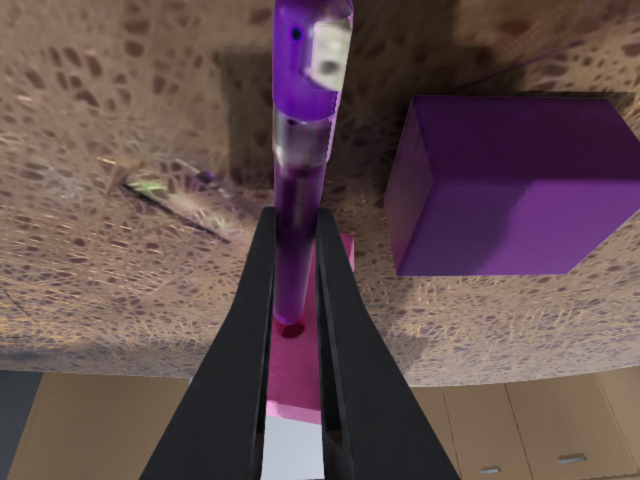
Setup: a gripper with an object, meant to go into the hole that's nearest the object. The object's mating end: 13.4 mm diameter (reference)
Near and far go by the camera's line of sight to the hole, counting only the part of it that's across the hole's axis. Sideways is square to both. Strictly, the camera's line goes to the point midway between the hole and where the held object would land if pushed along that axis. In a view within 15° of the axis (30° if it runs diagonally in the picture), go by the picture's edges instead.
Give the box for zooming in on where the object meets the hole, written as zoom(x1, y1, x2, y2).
zoom(200, 220, 330, 350)
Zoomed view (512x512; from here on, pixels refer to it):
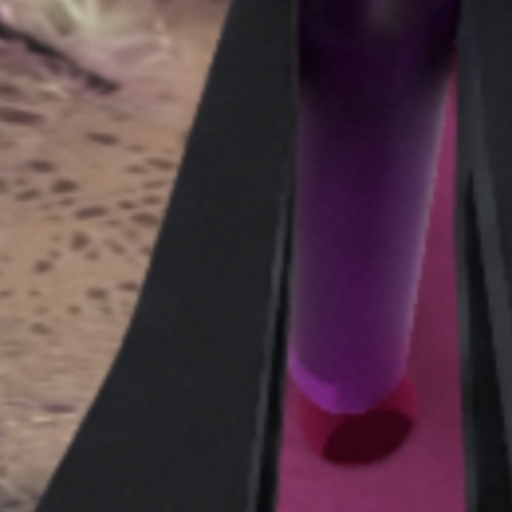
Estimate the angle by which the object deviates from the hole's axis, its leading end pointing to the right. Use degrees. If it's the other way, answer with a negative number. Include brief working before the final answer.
Leading end at (346, 368)
50 mm back along its center line: (365, 135)
If it were straight, that would be at (264, 132)
The difference has a component of 94.2 px to the right
At about 11.52 px/mm, that's 94.2 / 11.52 = 8.2 mm
Its rear end leans asin(8.2 / 50) = 9° that way, so its leading end points to the left
Answer: -9
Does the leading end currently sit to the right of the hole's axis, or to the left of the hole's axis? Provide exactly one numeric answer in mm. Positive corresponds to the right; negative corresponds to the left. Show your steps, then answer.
Leading end at (346, 368), hole at (356, 406)
Gap along the axis ≈ 11.4 mm
Pushed straight in, it lands at (359, 407)
Its miss has a component of 2.6 px to the right
Scale that way ≈ 8.44 px/mm
Offset = 2.6 / 8.44 = 0.3 mm
Answer: 0.3
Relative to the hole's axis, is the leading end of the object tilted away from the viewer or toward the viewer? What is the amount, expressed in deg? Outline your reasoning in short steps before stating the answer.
Leading end at (346, 368)
50 mm back along its center line: (365, 135)
If it were straight, that would be at (264, 132)
The difference has a component of 31.3 px toward the viewer
At about 9.52 px/mm, that's 31.3 / 9.52 = 3.3 mm
Its rear end leans asin(3.3 / 50) = 4° that way, so its leading end points away from the viewer
Answer: 4 degrees away
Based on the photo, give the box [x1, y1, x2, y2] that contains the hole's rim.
[296, 349, 417, 466]
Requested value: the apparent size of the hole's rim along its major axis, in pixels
124
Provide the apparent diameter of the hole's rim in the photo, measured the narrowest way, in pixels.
113
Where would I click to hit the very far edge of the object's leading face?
(330, 322)
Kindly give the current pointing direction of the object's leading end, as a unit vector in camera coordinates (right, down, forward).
[-0.10, 0.56, 0.82]
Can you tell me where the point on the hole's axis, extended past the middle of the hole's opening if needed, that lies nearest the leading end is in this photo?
(342, 367)
